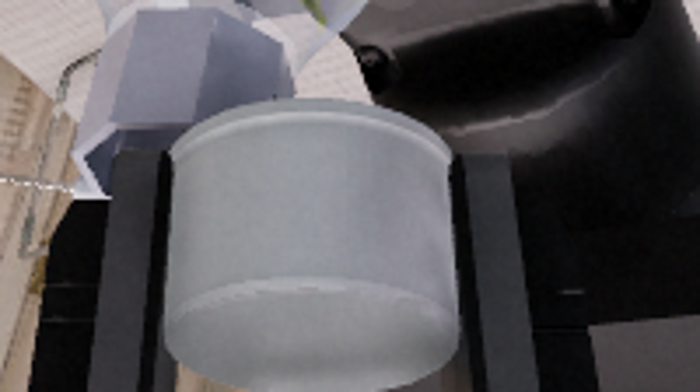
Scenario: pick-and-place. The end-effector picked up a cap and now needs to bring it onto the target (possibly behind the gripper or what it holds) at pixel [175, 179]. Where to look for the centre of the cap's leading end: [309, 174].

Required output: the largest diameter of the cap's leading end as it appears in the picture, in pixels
290 px
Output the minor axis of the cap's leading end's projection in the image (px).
142 px
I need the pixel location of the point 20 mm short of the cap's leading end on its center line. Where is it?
[310, 336]
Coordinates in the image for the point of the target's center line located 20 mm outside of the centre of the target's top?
[143, 325]
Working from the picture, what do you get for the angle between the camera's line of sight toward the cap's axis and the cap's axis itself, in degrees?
61°
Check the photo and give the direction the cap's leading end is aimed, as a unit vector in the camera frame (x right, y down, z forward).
[0.03, -0.82, 0.56]
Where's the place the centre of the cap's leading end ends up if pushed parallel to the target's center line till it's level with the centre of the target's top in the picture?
[312, 155]
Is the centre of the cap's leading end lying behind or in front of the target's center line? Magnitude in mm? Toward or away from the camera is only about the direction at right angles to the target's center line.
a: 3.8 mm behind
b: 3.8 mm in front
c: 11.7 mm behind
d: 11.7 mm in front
d
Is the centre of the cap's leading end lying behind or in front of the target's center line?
In front
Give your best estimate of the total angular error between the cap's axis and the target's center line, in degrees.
7°
